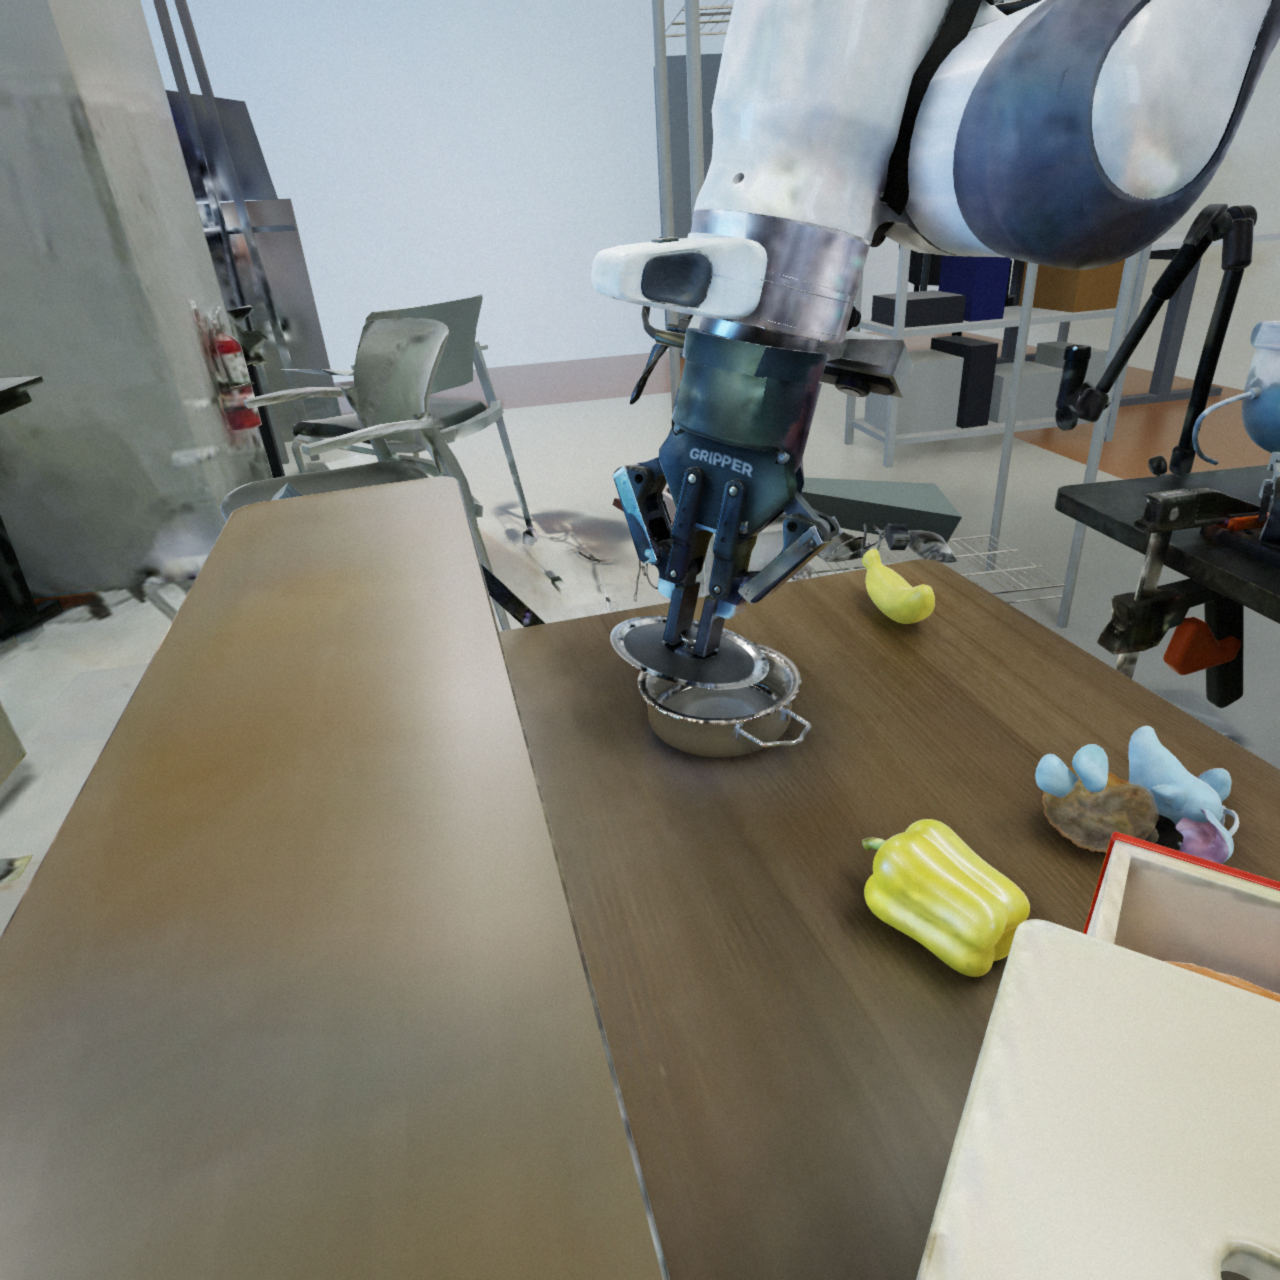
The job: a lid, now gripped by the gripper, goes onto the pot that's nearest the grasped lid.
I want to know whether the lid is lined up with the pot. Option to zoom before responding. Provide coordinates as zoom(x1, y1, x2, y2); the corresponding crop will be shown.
zoom(500, 500, 870, 870)
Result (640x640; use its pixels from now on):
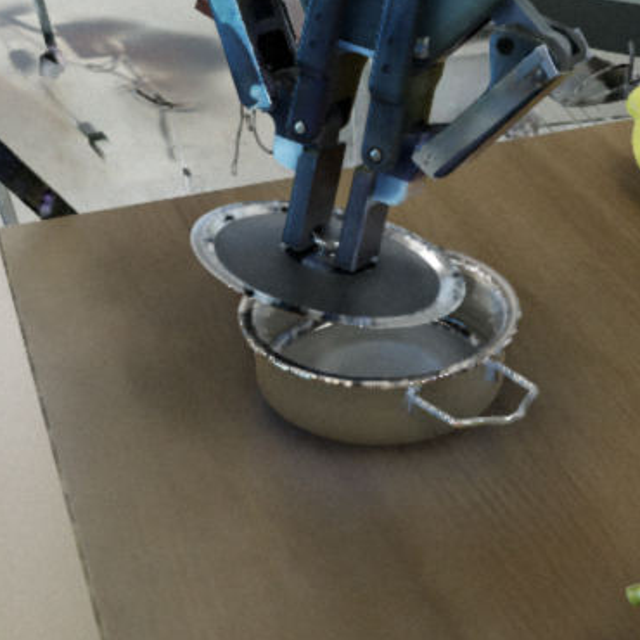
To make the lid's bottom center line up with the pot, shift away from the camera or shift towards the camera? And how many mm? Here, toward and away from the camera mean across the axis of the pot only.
2.5 mm towards
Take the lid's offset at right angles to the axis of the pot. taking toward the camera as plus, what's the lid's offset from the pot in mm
-2.5 mm
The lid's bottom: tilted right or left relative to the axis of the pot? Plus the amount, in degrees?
13° left
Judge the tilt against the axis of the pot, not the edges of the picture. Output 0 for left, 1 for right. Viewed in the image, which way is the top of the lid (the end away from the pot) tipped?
1
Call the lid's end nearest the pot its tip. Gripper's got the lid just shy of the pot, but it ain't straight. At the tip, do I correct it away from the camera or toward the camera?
Away
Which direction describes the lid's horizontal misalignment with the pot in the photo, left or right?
Left
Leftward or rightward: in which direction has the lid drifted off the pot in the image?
Leftward
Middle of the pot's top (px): [377, 305]
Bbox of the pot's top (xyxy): [239, 240, 521, 383]
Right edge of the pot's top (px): [521, 302]
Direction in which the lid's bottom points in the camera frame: [-0.17, 0.90, 0.41]
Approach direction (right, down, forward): [0.06, 0.88, 0.47]
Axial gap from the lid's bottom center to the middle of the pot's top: 16.3 mm
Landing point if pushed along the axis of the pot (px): [328, 303]
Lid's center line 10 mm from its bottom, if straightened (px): [326, 238]
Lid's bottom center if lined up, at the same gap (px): [377, 265]
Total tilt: 14°
